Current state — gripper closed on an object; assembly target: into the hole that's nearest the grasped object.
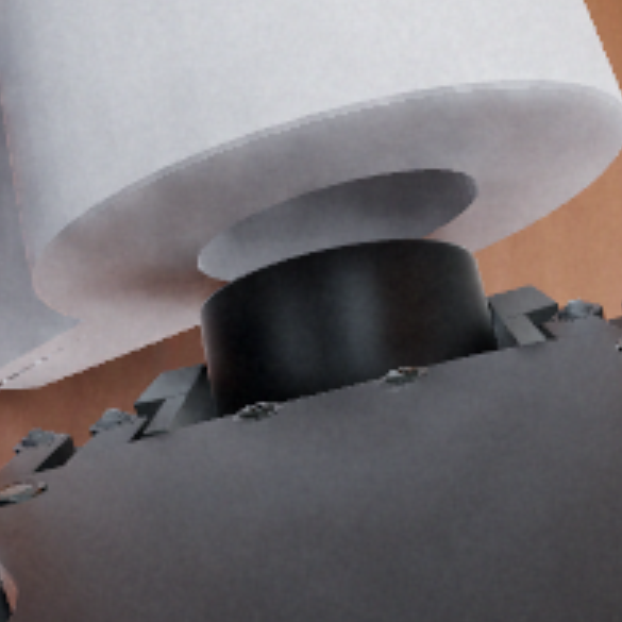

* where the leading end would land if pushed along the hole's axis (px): [324, 244]
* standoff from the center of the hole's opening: 8 mm
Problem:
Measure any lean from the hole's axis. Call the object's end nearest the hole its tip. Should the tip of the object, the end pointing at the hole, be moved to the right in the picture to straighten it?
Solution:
No
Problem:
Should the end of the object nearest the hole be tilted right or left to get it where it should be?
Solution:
left
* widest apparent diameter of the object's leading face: 282 px
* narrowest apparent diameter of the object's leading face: 82 px
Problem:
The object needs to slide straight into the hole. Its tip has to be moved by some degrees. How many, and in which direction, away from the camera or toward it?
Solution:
4 degrees, toward the camera.
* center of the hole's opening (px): [339, 230]
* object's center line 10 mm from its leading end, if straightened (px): [355, 352]
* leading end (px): [338, 291]
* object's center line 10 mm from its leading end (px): [351, 353]
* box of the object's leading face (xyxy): [198, 236, 475, 335]
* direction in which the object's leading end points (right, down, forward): [-0.20, -0.85, 0.48]
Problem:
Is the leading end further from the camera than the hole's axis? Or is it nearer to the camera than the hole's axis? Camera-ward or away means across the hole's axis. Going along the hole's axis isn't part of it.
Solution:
further
